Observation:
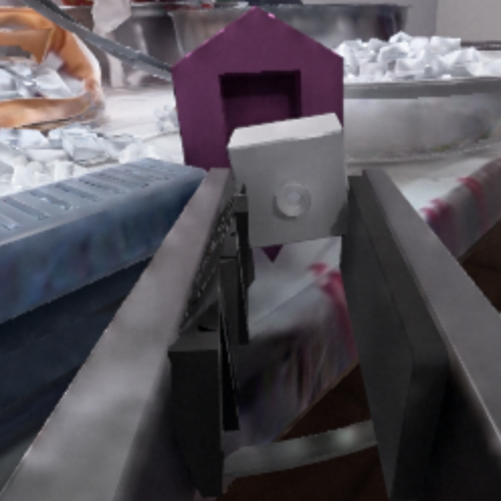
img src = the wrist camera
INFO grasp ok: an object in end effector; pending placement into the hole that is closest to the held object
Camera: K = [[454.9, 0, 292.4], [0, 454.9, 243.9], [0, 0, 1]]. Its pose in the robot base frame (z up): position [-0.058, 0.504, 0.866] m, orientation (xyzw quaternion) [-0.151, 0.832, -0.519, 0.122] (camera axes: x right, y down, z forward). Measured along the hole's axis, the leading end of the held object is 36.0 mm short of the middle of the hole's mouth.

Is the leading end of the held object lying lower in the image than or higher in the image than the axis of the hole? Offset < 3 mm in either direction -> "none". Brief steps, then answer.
Leading end at [292, 168], hole at [262, 114]
Gap along the axis ≈ 36.0 mm
Pushed straight in, it lands at [272, 130]
Its miss has a component of 16.7 px down in the image
Scale that way ≈ 4.0 px/mm
Offset = 16.7 / 4.0 = 4.2 mm
Final answer: Lower
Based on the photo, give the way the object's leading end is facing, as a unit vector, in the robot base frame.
[0.39, -0.92, 0.03]
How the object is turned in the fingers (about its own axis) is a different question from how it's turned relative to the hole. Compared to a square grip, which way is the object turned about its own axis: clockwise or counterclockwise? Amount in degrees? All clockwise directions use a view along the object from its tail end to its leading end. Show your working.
Across its leading end, its midline runs from [245, 175] to [339, 161]
Square in the fingers, that would run from [244, 168] to [339, 168]
So it's rolled about 10° counterclockwise
Final answer: 10 degrees counterclockwise
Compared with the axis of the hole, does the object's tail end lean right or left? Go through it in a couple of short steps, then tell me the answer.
Leading end at [292, 168]
10 mm back along its center line: [293, 186]
If it were straight, that would be at [300, 184]
The difference has a component of 7.5 px left
At about 5.94 px/mm, that's 7.5 / 5.94 = 1.3 mm
Its tail end leans asin(1.3 / 10) = 7° that way, so its leading end points right
Final answer: Left
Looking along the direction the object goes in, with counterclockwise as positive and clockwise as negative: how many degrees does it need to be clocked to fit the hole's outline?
-7°
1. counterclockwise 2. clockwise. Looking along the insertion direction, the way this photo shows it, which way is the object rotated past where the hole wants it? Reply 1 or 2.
1
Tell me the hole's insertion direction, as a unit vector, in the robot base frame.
[0.51, -0.86, 0.00]
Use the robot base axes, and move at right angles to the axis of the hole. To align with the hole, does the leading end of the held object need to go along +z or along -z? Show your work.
Move right ≈ -2.4 mm, along [-0.86, -0.51, -0.05]
Move down in the image ≈ -4.2 mm, along [0.04, 0.02, -1.00]
z: -2.4 × -0.05 + -4.2 × -1.0 = 4.3 mm
Final answer: +z
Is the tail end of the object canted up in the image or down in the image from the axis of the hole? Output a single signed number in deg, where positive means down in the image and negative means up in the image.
2
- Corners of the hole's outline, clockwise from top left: [218, 74], [300, 69], [303, 150], [227, 156]
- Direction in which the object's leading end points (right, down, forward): [-0.02, -0.46, 0.89]
